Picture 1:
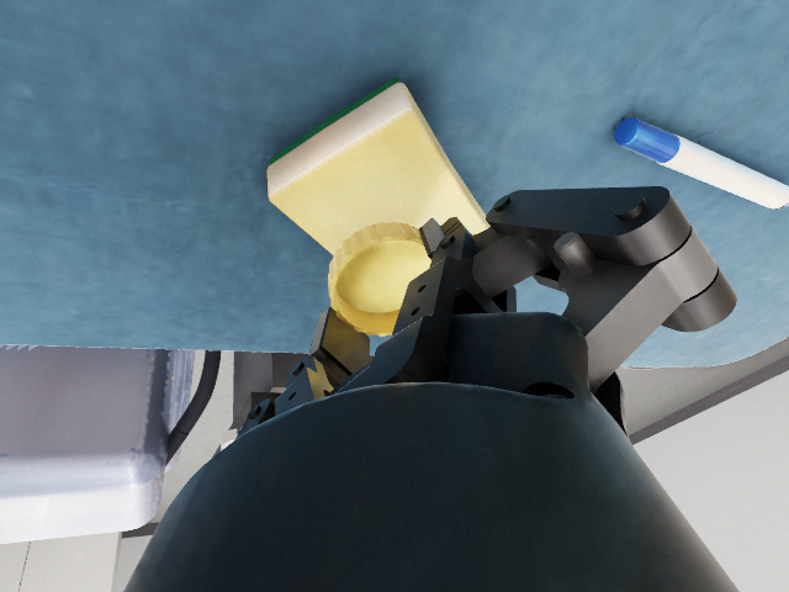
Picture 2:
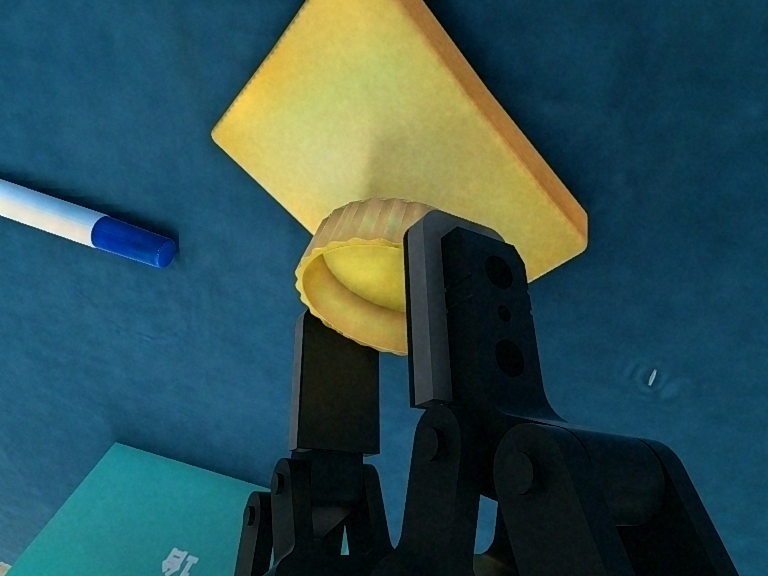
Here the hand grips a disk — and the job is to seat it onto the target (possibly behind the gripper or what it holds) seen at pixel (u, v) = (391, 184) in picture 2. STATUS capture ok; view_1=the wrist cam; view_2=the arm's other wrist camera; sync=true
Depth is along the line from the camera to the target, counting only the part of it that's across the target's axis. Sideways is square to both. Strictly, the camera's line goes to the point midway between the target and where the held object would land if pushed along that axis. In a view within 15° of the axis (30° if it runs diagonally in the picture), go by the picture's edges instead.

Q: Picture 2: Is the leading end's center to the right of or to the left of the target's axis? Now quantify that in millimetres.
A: right, 13 mm
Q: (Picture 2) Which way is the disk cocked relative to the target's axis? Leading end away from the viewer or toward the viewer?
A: toward
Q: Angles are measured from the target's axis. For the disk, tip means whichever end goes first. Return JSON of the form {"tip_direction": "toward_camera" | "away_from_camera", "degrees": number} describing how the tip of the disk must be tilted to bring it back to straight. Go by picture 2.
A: {"tip_direction": "away_from_camera", "degrees": 15.5}
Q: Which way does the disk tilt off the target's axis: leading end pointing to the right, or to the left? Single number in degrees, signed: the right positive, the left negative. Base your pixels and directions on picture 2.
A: -9.8
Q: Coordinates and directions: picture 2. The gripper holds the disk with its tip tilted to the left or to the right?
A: The tip is tilted to the left.
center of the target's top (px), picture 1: (394, 228)
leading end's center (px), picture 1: (384, 270)
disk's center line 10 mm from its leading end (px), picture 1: (389, 284)
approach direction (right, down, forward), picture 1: [-0.18, -0.80, 0.57]
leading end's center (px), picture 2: (404, 259)
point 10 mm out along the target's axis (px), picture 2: (382, 199)
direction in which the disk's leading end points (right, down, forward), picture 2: [0.23, -0.79, 0.56]
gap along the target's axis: 30 mm
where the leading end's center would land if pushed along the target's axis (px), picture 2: (430, 206)
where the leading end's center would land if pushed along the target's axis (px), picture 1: (372, 218)
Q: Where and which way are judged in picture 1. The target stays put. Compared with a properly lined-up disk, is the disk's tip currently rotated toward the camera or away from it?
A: The tip is rotated 17.6° away from the camera.
